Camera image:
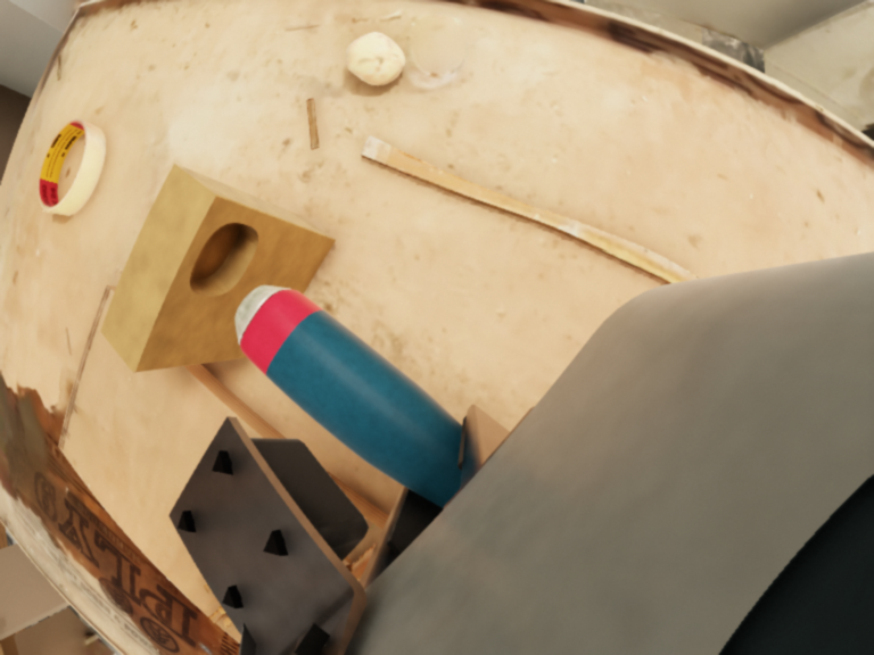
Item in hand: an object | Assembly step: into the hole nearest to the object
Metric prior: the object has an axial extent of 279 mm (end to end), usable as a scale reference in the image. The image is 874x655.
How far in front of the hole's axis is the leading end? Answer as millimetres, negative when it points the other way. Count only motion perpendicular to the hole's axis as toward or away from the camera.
2.1
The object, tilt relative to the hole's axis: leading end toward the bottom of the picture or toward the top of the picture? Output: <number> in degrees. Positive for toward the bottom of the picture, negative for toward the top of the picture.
-2
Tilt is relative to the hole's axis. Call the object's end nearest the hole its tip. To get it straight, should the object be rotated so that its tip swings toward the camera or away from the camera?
Away from the camera
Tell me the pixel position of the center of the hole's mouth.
(225, 260)
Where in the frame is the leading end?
(249, 302)
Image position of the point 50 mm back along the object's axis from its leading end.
(348, 387)
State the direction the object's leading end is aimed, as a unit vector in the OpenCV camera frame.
[-0.78, -0.62, 0.02]
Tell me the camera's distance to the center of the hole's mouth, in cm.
19.0 cm
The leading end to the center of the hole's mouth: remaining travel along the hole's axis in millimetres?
23.4 mm
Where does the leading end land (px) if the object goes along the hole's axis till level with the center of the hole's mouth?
(213, 271)
